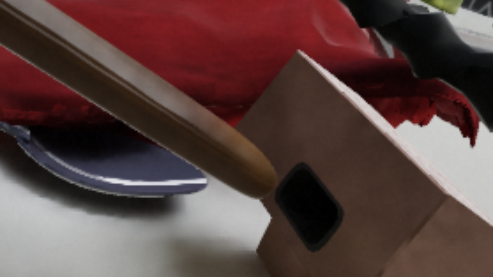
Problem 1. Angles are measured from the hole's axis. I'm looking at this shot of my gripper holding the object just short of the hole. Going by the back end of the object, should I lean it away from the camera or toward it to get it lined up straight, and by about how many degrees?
Away from the camera, 4.6°
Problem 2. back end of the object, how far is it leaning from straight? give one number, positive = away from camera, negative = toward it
-4.6°
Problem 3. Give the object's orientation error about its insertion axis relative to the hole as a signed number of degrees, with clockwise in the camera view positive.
4.7°
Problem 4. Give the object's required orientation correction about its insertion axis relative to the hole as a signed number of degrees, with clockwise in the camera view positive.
-4.7°
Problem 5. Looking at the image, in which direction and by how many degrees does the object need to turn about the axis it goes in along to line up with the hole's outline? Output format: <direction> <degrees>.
counterclockwise 4.7
